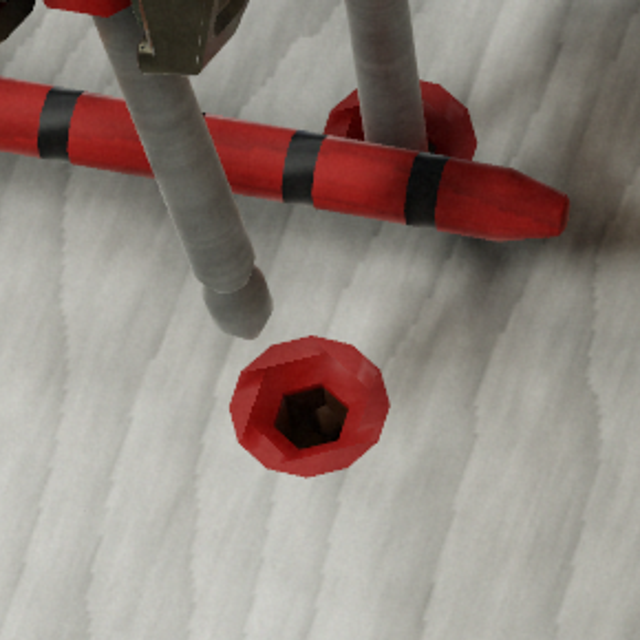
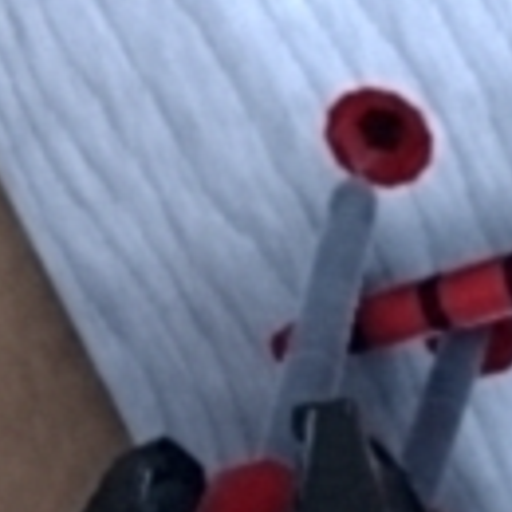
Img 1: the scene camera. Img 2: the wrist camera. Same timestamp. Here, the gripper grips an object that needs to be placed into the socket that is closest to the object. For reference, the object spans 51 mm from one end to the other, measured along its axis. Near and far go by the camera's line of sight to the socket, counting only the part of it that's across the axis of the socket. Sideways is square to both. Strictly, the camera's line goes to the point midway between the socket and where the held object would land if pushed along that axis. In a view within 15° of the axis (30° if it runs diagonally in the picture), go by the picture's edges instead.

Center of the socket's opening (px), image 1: (309, 406)
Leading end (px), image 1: (250, 330)
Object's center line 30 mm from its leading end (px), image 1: (143, 55)
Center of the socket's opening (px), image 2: (378, 137)
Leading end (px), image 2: (358, 183)
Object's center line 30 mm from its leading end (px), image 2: (300, 414)
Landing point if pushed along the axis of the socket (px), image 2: (393, 115)
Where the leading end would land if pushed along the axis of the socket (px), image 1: (267, 420)
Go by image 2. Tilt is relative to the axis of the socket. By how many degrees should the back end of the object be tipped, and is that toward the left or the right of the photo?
7°, toward the left.
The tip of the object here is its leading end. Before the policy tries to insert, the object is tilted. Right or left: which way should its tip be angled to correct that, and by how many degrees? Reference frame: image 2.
Right, 7 degrees
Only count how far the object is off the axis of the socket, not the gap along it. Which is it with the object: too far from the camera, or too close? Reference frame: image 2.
Too close to the camera, 3 mm.
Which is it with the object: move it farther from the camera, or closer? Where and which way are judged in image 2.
Move it farther from the camera, 3 mm.
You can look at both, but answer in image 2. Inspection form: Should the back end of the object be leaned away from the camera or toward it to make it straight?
The back end should be leaned 5° away from the camera.
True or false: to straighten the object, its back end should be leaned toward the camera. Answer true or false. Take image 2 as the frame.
false
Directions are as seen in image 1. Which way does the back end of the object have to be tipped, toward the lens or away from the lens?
Toward the lens
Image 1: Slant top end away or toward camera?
toward
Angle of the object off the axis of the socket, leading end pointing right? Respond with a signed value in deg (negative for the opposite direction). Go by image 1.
6
